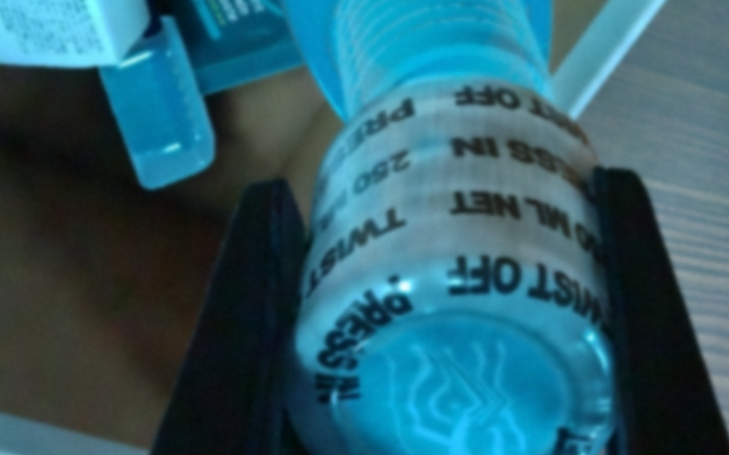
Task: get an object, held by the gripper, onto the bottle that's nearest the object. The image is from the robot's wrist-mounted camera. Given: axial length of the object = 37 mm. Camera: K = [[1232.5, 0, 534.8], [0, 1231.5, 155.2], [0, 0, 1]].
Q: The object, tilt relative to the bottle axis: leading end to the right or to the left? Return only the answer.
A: Right
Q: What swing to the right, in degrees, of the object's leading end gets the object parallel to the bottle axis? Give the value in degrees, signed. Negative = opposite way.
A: -9
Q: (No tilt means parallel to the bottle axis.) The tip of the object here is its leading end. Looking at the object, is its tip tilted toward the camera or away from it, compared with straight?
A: away
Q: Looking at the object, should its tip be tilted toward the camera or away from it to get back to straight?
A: toward
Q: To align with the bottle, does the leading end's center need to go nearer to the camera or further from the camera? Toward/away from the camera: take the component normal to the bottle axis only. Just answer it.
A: Nearer
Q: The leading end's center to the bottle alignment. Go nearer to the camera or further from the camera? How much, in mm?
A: Nearer, 4.5 mm
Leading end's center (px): (461, 185)
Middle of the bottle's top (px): (458, 132)
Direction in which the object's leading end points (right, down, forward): [-0.03, -0.53, 0.85]
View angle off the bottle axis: 36°
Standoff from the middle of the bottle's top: 4.0 mm
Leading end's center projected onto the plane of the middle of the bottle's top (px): (456, 164)
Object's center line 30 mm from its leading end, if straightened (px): (511, 372)
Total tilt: 11°
